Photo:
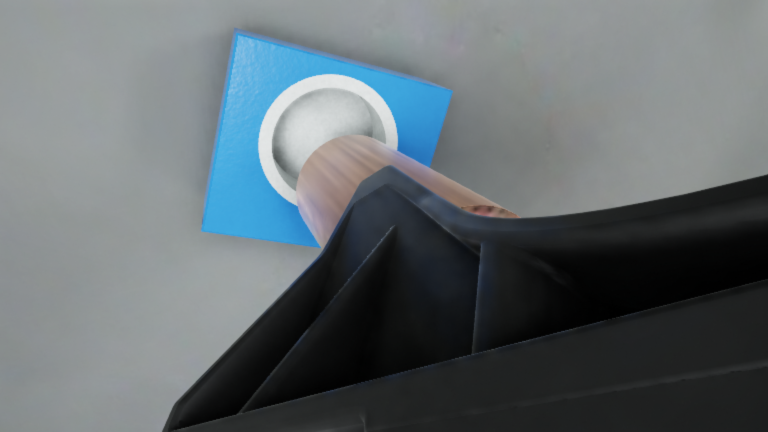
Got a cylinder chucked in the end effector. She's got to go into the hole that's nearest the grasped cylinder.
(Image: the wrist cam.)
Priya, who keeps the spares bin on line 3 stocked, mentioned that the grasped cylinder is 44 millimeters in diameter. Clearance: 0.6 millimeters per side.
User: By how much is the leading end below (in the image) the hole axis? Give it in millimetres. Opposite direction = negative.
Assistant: 16.1
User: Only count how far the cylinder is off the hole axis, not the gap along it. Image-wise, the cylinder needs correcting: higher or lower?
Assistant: Higher
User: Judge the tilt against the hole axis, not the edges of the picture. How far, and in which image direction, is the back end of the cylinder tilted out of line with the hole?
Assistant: 4° to the right
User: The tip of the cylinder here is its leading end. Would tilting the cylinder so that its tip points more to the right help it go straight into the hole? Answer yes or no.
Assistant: yes
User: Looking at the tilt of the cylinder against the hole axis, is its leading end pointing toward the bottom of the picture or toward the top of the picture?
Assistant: down
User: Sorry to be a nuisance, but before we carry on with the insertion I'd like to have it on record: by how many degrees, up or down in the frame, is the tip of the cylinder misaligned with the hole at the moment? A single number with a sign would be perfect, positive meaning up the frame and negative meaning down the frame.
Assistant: -3°
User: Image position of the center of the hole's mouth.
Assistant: (330, 146)
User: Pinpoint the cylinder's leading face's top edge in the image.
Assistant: (349, 134)
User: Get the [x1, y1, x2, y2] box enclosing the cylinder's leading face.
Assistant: [295, 134, 403, 243]
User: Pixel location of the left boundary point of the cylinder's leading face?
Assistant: (295, 196)
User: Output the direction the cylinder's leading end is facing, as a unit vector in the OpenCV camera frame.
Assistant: [-0.33, -0.30, 0.89]
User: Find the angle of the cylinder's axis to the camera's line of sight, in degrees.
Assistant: 22
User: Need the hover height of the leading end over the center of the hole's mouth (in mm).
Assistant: 8.0
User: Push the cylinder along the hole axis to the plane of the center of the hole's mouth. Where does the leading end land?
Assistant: (347, 184)
